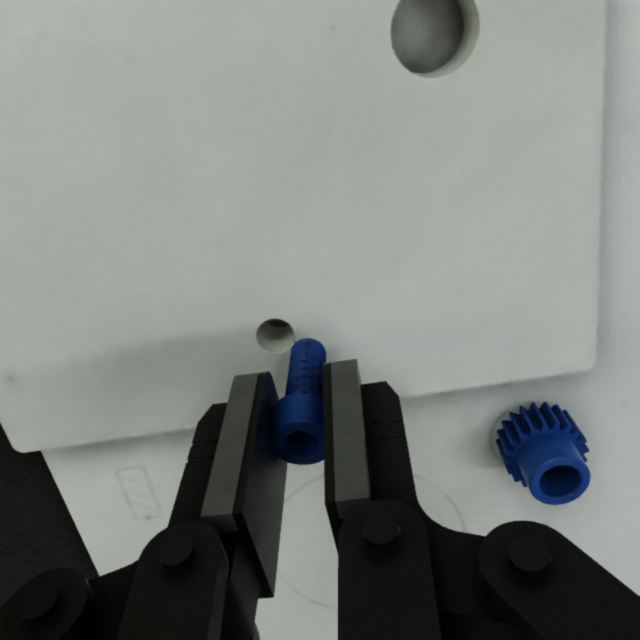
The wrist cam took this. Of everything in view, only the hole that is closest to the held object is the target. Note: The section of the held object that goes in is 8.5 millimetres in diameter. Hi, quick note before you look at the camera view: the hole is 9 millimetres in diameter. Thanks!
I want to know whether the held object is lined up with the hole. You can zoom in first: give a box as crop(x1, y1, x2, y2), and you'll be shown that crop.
crop(210, 270, 410, 470)
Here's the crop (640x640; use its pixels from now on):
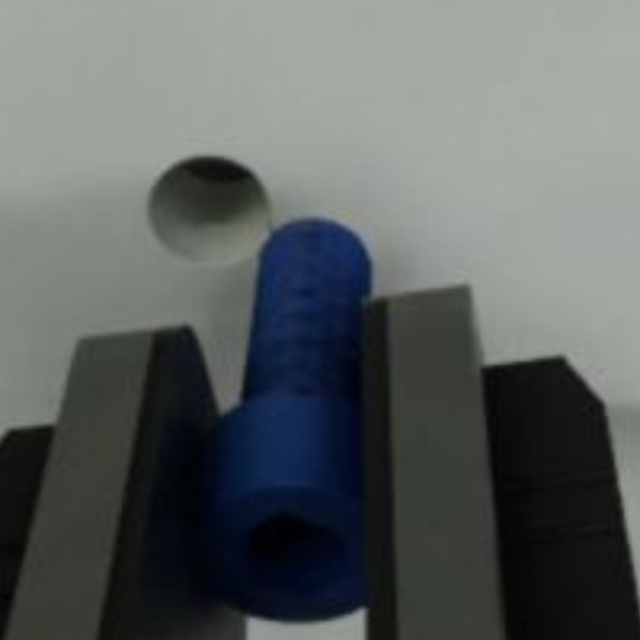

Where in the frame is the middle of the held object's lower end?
(315, 262)

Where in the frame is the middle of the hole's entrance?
(209, 212)

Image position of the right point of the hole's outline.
(270, 218)

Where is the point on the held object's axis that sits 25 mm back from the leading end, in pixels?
(298, 524)

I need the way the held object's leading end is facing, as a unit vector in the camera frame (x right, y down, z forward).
[0.03, -0.61, 0.79]

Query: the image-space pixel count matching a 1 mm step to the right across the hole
13.5

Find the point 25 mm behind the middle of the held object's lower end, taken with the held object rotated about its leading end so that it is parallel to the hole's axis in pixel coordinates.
(307, 460)

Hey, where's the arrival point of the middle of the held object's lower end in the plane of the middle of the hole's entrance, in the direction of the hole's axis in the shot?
(317, 230)

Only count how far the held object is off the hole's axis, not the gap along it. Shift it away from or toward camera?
Toward

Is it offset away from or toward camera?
Away

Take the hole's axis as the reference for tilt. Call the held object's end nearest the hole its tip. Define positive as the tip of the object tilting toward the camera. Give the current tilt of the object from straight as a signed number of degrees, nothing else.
12
